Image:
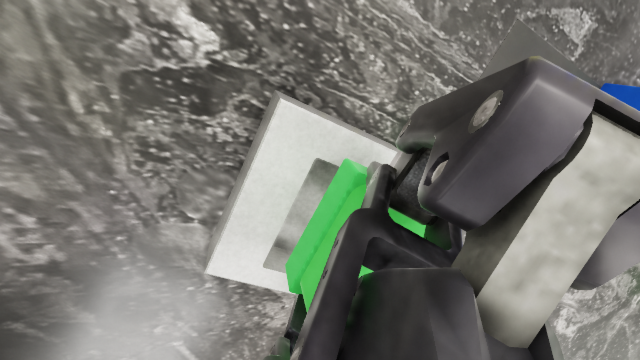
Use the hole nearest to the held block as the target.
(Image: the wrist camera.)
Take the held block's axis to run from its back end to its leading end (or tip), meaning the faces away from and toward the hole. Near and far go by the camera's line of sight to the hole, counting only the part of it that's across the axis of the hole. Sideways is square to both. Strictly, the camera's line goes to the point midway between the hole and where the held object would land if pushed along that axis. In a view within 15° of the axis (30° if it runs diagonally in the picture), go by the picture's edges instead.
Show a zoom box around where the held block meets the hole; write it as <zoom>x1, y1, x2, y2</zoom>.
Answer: <zoom>170, 90, 440, 360</zoom>
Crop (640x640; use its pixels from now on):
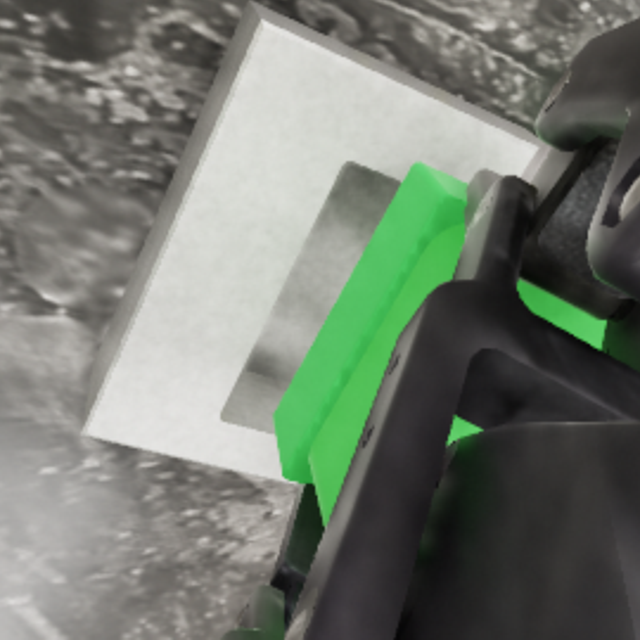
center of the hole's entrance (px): [348, 319]
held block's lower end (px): [404, 320]
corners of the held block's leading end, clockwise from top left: [414, 158], [542, 217], [395, 455], [269, 419]
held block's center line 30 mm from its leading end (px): [451, 409]
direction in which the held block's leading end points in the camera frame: [-0.21, -0.39, 0.90]
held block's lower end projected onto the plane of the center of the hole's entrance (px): [395, 302]
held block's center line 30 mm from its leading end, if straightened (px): [450, 408]

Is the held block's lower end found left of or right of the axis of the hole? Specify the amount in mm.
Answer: right, 11 mm

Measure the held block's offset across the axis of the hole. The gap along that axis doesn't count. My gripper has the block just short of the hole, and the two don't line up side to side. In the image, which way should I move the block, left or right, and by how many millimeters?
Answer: Left, 11 mm

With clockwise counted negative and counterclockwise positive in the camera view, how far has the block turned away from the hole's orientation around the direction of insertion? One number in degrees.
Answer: -2°
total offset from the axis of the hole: 11 mm
